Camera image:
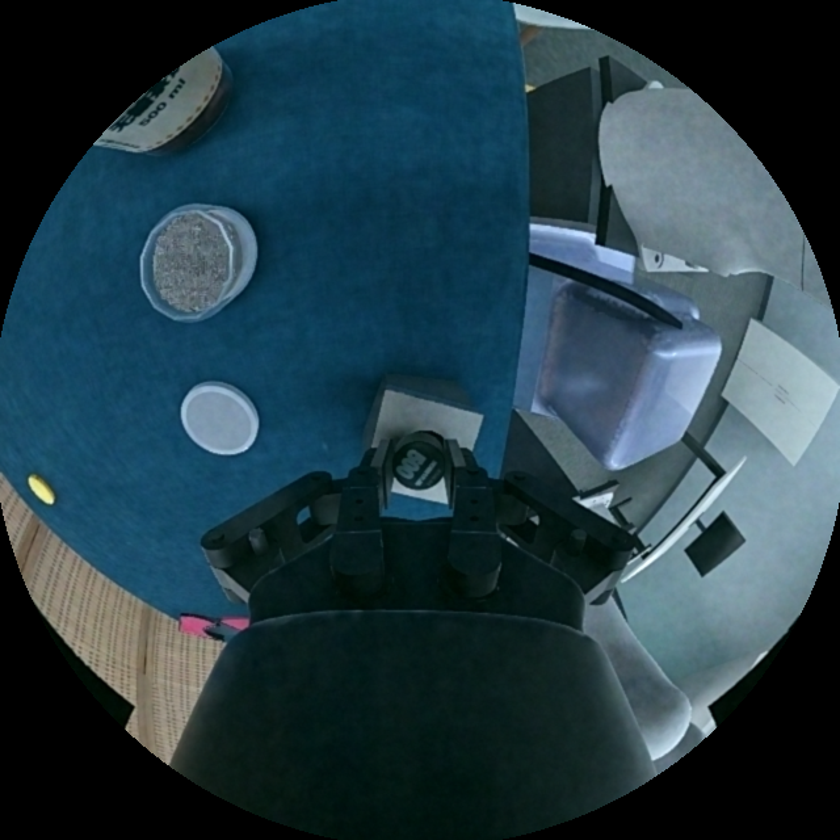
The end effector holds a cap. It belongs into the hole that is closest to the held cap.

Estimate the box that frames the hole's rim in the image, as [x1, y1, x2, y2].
[399, 430, 450, 477]
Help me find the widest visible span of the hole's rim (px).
51
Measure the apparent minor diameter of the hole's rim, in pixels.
48
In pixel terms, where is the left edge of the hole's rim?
[399, 457]
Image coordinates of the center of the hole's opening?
[424, 454]
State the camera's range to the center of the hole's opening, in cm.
16.8 cm
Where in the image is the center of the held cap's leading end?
[419, 455]
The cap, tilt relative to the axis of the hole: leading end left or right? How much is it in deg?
2.3 degrees right
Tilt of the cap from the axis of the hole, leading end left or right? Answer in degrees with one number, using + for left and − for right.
-2.3
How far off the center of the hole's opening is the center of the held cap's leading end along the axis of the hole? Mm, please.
2.7 mm
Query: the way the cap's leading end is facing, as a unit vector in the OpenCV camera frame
[0.00, -0.28, 0.96]
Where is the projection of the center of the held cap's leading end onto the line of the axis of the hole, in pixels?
[425, 456]
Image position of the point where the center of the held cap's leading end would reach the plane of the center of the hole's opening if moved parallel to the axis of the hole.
[418, 454]
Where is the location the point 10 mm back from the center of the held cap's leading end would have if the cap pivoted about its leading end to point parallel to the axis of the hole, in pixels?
[419, 462]
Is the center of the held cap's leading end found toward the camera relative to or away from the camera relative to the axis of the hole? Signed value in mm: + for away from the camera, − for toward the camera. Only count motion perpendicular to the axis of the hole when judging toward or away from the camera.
-0.6
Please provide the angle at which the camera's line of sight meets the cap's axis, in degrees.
23.0
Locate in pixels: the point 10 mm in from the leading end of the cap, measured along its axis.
[418, 463]
